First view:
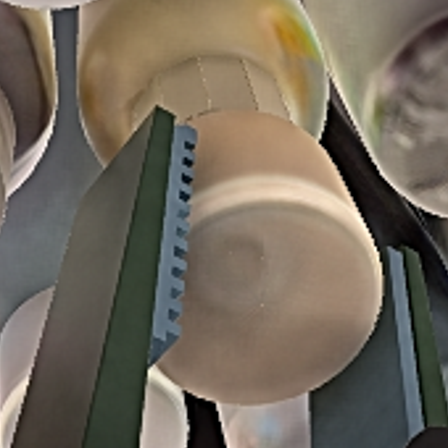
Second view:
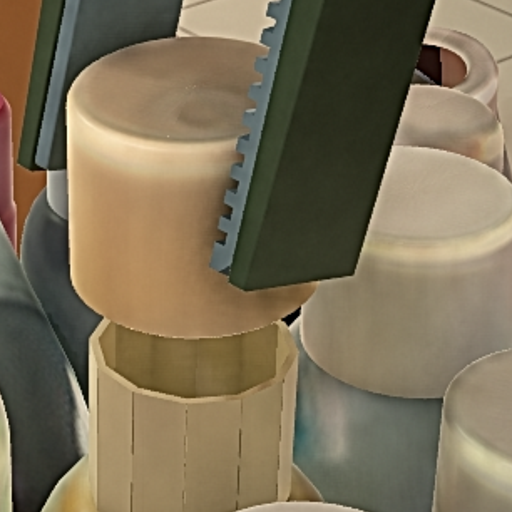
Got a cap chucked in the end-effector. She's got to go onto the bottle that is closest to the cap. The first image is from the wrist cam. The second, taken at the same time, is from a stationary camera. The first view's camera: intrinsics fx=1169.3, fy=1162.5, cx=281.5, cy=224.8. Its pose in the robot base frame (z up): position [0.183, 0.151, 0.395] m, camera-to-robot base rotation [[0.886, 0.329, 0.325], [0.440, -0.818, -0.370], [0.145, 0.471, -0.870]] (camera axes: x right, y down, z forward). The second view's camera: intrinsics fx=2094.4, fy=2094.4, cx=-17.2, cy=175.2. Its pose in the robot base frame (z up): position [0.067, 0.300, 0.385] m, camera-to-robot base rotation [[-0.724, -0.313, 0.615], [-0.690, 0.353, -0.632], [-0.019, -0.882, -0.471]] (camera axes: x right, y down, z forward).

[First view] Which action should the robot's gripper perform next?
Tilt the cap's rear end 3 degrees left, pivoting on its leading end. Move the cap 0.33 cm farther from the camera. Then push it straight on.
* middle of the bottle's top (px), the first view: (226, 190)
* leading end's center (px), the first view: (232, 215)
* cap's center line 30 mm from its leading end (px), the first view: (261, 299)
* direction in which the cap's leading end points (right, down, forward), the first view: [-0.18, -0.43, 0.88]
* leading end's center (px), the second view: (195, 269)
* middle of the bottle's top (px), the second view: (193, 344)
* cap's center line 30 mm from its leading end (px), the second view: (192, 101)
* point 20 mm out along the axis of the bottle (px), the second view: (197, 238)
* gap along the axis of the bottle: 1.62 cm
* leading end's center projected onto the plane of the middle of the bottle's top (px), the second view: (192, 356)
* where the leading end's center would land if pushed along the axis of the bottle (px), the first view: (223, 175)
